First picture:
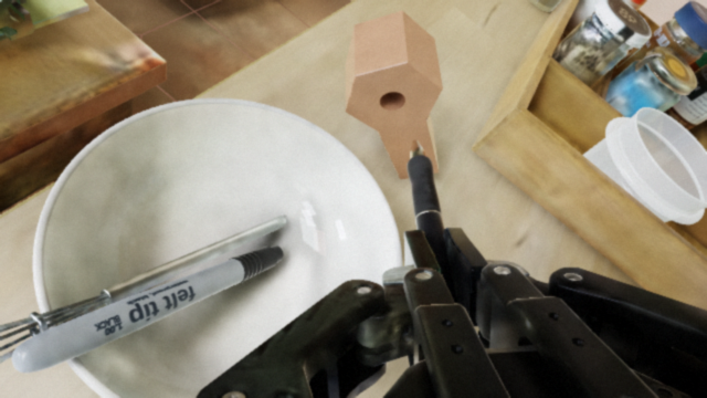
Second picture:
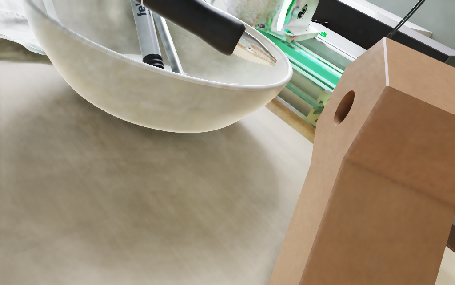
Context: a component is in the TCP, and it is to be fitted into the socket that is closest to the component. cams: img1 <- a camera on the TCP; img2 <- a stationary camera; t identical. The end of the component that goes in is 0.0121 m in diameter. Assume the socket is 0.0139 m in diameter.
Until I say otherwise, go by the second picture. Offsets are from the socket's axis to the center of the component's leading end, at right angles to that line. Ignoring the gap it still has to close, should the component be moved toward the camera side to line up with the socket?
No
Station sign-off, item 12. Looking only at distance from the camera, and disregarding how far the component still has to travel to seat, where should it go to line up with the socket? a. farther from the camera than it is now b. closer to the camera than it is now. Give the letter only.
a
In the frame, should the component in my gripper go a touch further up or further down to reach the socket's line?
down
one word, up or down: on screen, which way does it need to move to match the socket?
down
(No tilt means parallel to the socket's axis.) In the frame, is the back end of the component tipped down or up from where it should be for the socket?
up
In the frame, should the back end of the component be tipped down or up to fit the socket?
down
